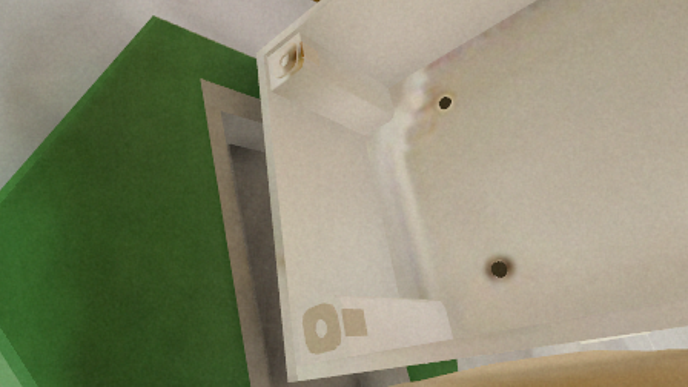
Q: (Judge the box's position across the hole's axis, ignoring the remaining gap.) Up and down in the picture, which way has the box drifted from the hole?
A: Up

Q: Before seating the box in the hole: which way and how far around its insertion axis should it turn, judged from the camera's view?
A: counterclockwise 5.5°

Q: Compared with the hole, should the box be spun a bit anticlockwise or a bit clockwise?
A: anticlockwise

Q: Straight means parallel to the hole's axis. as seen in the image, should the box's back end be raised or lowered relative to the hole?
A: it should be raised.

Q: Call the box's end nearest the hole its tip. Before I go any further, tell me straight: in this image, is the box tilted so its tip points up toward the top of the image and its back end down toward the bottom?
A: Yes
